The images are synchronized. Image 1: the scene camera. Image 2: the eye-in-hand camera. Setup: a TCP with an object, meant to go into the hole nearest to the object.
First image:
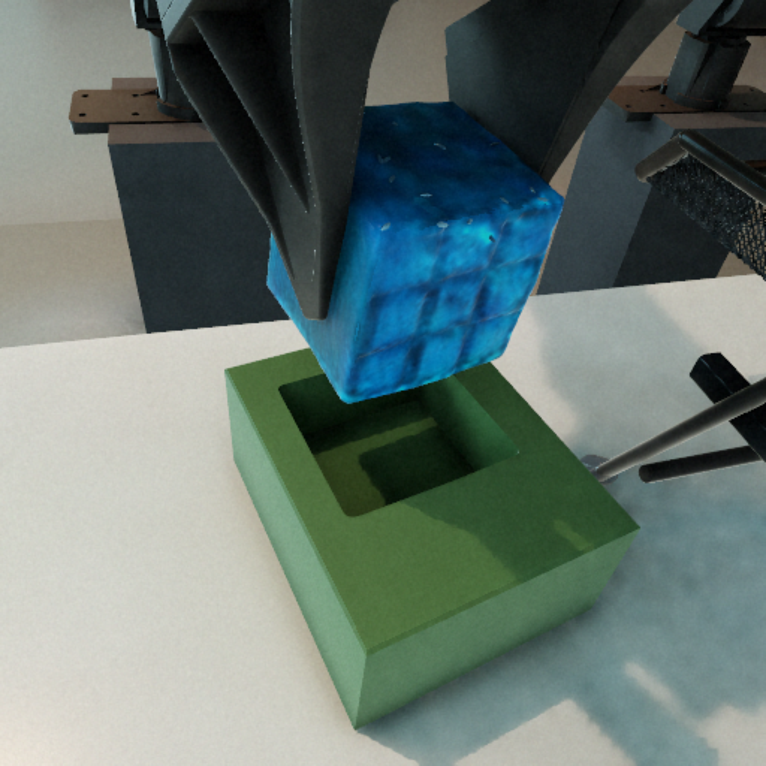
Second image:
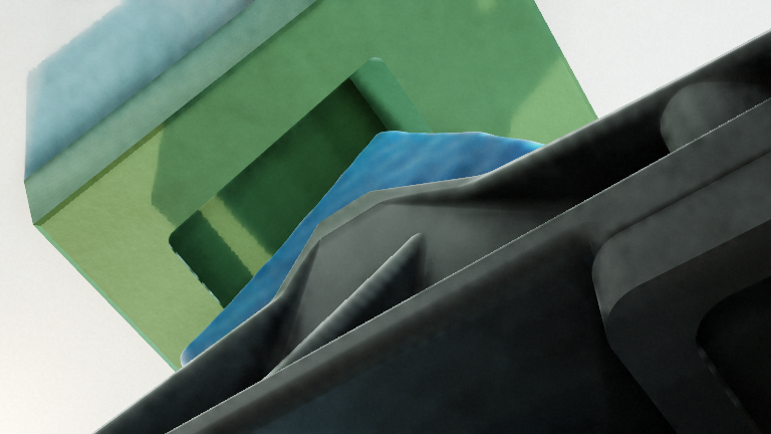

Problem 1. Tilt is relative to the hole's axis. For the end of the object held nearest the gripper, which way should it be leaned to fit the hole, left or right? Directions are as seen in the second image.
left

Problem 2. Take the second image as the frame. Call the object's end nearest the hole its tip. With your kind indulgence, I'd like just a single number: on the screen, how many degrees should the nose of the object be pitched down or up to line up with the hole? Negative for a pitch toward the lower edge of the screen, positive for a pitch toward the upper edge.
+6°

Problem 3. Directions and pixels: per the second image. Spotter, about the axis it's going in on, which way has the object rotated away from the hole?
Counterclockwise

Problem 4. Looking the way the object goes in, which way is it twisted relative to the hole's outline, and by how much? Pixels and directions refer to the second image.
Counterclockwise, 3°

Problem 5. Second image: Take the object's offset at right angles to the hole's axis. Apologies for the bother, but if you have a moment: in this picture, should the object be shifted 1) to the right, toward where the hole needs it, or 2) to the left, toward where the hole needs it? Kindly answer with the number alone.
1

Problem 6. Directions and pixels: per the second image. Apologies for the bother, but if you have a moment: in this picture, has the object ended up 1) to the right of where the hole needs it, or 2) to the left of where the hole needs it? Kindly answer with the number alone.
2

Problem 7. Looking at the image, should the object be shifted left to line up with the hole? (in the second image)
No

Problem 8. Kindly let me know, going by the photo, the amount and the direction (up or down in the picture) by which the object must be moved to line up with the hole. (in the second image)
Up, 8 mm

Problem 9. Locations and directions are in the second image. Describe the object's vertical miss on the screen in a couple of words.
Too far down
